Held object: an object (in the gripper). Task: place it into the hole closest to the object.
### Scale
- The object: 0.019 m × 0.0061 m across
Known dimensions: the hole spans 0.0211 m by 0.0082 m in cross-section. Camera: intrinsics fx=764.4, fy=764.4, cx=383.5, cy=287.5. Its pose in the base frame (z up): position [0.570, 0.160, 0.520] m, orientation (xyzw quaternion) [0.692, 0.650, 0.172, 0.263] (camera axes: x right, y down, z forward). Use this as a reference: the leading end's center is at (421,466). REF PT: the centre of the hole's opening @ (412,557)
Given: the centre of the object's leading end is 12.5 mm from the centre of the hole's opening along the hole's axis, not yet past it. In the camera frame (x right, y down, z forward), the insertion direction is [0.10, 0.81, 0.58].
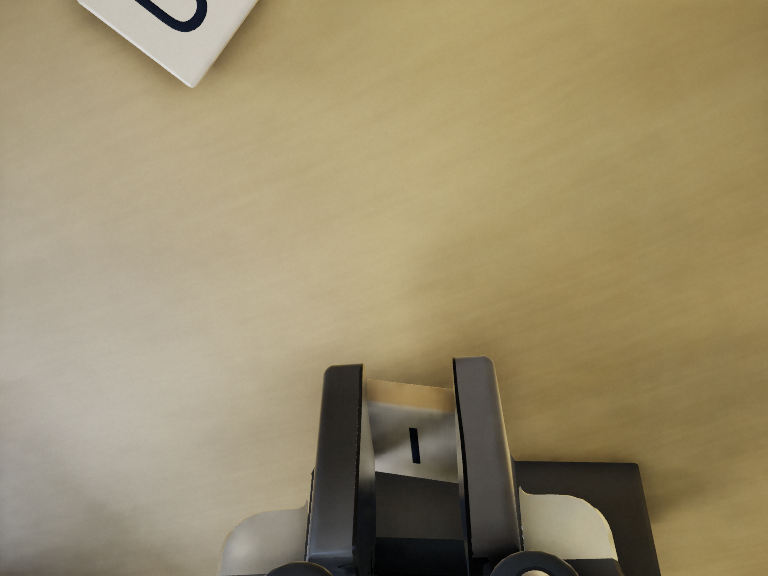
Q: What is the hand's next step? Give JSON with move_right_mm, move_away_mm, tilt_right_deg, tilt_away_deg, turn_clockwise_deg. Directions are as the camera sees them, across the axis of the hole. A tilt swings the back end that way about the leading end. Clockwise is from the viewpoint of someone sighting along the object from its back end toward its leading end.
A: {"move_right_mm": -3.6, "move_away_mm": -10.3, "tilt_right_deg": 0, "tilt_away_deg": 4, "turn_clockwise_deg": -8}
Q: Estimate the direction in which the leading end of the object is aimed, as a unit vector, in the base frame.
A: [1.00, -0.01, -0.07]
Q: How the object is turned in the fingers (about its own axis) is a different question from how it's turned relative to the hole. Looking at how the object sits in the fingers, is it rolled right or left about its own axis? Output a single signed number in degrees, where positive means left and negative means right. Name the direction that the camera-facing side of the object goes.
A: 14
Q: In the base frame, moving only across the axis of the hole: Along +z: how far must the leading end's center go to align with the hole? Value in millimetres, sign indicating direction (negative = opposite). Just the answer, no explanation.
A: 10.7
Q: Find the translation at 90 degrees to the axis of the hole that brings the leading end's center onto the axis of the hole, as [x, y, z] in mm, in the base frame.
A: [0.0, -1.9, 10.7]
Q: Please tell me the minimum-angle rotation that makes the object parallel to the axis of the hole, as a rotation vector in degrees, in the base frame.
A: [0, -4, 1]
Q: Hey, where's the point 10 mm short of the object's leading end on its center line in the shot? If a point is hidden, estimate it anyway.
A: (418,430)
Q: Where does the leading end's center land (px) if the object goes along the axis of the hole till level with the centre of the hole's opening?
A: (426,509)
